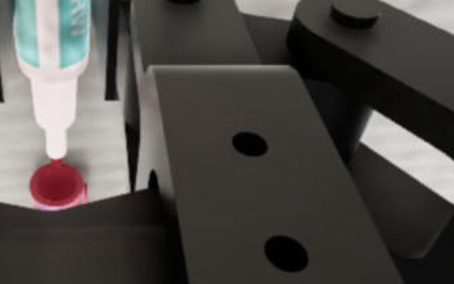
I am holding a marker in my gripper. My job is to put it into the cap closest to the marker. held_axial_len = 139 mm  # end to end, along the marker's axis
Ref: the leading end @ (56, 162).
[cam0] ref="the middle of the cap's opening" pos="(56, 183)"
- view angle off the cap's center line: 36°
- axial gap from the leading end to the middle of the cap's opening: 7 mm
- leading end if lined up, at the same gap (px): (55, 167)
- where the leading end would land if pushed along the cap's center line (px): (57, 178)
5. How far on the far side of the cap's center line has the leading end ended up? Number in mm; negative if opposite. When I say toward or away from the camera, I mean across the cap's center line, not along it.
2
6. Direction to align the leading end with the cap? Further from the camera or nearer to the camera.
nearer
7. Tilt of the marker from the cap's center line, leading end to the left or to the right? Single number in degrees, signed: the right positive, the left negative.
0
